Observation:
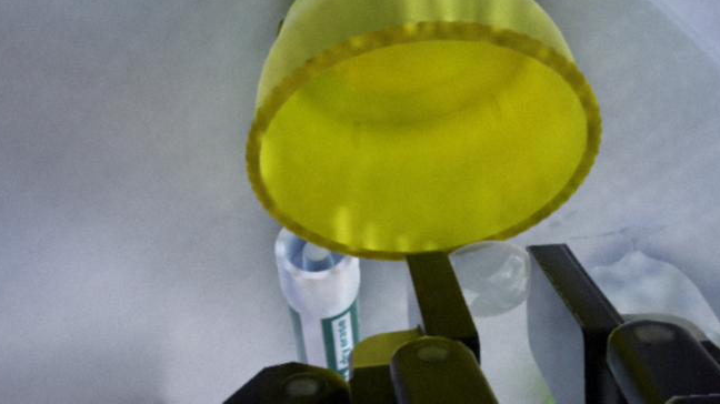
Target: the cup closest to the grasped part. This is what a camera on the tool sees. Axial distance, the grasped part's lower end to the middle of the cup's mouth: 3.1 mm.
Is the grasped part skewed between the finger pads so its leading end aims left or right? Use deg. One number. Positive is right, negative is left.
0
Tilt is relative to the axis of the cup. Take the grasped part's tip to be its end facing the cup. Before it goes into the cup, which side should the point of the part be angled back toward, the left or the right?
It should be angled back toward the right.
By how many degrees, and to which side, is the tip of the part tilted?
2° to the left
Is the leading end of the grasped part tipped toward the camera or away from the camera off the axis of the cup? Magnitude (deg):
away, 4°
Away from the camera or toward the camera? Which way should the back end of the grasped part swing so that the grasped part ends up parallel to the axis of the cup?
away
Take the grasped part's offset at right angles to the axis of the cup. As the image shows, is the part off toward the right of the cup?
Yes
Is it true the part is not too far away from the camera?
No
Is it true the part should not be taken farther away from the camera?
Yes
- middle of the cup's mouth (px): (423, 163)
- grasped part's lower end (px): (482, 268)
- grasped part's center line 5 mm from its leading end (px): (487, 289)
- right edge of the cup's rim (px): (588, 136)
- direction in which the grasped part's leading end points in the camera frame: [-0.06, -0.72, 0.70]
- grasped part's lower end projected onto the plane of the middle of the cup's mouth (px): (480, 254)
